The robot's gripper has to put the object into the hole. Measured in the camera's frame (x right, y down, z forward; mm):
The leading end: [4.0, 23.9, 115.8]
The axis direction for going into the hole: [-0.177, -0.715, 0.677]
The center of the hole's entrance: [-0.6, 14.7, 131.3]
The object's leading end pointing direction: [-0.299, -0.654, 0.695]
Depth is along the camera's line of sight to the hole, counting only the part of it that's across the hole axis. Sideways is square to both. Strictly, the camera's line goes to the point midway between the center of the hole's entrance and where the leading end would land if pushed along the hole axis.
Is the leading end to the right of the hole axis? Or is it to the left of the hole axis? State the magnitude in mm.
Right, 2.2 mm

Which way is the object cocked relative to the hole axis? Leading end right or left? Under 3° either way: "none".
Left

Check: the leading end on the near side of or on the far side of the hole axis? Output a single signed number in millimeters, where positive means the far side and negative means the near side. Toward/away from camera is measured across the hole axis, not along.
-4.7

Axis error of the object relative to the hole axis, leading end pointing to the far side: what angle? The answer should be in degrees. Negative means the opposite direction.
2
